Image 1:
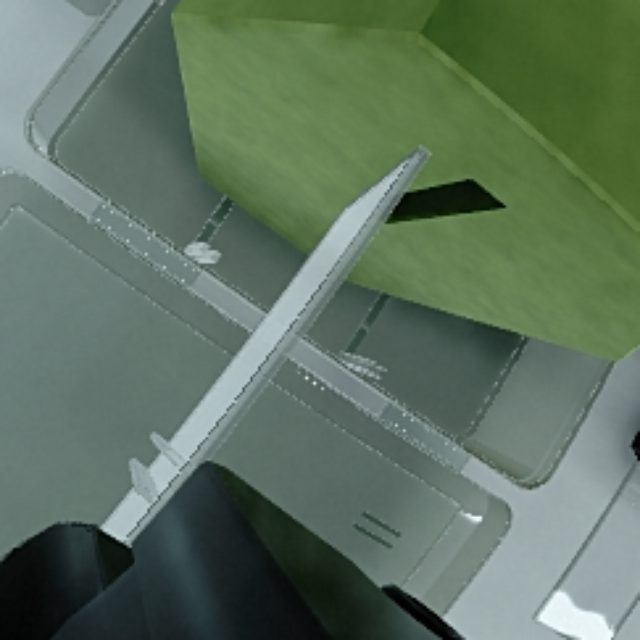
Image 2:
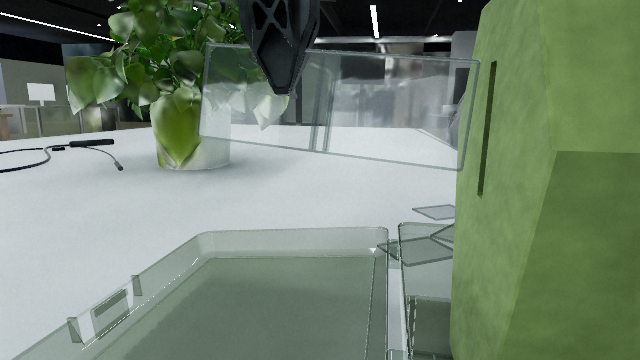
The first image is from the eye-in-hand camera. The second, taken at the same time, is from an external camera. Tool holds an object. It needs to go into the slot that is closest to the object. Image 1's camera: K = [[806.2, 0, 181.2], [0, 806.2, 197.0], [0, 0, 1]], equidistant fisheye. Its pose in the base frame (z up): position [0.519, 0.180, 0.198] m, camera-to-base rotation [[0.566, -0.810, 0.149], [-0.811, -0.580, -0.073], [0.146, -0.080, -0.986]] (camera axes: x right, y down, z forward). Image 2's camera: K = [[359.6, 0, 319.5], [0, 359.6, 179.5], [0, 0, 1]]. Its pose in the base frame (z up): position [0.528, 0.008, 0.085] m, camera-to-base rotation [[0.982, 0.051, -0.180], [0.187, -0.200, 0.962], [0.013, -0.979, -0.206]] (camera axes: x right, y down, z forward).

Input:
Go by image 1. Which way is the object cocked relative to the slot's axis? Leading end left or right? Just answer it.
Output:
right

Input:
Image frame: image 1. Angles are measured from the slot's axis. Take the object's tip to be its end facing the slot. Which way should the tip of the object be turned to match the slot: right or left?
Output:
Left

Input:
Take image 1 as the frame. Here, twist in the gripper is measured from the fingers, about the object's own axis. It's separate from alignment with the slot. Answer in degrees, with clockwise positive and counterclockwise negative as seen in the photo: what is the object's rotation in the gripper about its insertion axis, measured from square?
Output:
-8°

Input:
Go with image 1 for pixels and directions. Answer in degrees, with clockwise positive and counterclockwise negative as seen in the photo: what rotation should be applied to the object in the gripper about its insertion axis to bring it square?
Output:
+8°

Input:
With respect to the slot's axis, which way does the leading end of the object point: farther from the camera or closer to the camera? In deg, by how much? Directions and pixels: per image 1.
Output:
6° farther

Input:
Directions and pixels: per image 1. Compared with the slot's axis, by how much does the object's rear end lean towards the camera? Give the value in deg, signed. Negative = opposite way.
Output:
6

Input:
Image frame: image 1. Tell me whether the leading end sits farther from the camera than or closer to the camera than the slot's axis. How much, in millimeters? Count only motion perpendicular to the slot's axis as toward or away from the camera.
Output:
7 mm closer

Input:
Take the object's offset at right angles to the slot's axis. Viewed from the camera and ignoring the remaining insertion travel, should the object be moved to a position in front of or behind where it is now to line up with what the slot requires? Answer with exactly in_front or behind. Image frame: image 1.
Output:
behind

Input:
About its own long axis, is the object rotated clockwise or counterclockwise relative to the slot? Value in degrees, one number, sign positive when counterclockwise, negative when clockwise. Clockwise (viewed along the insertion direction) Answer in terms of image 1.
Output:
8

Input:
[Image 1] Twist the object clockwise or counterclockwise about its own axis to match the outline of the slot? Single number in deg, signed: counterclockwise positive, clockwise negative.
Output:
-8

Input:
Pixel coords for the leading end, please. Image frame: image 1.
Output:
(380, 185)

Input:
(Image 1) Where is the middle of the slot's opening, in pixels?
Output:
(422, 204)

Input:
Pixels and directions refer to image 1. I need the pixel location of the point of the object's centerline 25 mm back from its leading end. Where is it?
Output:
(288, 312)

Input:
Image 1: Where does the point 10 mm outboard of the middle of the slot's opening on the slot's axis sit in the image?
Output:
(391, 254)

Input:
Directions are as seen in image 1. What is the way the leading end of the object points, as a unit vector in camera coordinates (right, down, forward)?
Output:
[0.61, -0.76, 0.23]

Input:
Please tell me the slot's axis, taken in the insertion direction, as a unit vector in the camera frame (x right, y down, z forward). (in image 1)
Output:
[0.57, -0.81, 0.15]

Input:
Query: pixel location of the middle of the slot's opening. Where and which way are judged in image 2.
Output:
(486, 131)

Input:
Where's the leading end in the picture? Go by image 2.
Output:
(471, 117)

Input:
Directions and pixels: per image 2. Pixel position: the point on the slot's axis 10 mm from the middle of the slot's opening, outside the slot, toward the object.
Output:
(455, 131)

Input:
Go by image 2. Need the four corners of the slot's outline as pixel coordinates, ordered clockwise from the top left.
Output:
(491, 62), (497, 60), (482, 199), (477, 194)

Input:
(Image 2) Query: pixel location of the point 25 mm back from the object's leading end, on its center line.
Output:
(400, 110)

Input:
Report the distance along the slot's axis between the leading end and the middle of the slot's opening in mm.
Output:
3 mm

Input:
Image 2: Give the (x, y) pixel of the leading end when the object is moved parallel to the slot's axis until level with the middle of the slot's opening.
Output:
(481, 117)

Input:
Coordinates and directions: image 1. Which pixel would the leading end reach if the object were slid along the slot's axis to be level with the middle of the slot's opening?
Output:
(390, 168)

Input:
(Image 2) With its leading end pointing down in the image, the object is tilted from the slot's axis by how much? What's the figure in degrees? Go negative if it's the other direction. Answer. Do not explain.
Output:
5
